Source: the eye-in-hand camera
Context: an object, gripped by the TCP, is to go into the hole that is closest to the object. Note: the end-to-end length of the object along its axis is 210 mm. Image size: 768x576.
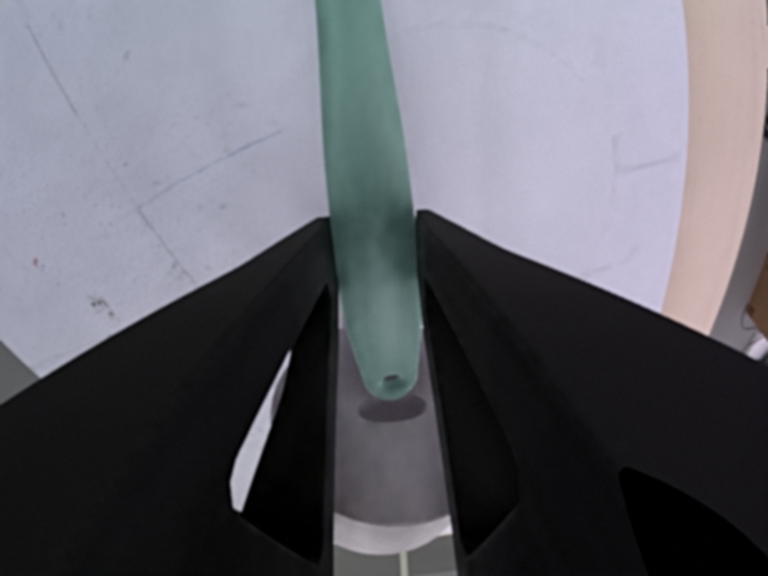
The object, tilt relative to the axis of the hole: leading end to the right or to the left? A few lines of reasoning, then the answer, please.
Leading end at [392, 397]
50 mm back along its center line: [374, 232]
If it were straight, that would be at [422, 252]
The difference has a component of 53.6 px to the left
At about 5.01 px/mm, that's 53.6 / 5.01 = 10.7 mm
Its rear end leans asin(10.7 / 50) = 12° that way, so its leading end points to the right
=> right
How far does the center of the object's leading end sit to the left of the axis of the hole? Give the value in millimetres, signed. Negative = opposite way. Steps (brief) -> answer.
Leading end at [392, 397], hole at [392, 407]
Gap along the axis ≈ 2.3 mm
Pushed straight in, it lands at [392, 401]
Its miss has a component of 2.0 px to the left
Scale that way ≈ 3.51 px/mm
Offset = 2.0 / 3.51 = 0.6 mm
=> +0.6
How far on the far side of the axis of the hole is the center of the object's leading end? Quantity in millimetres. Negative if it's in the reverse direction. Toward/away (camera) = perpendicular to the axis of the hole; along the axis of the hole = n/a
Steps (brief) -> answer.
Leading end at [392, 397], hole at [392, 407]
Gap along the axis ≈ 2.3 mm
Pushed straight in, it lands at [392, 401]
Its miss has a component of 6.1 px further from the camera
Scale that way ≈ 2.93 px/mm
Offset = 6.1 / 2.93 = 2.1 mm
=> +2.1
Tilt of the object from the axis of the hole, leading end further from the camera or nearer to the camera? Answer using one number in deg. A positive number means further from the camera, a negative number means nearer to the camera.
-7
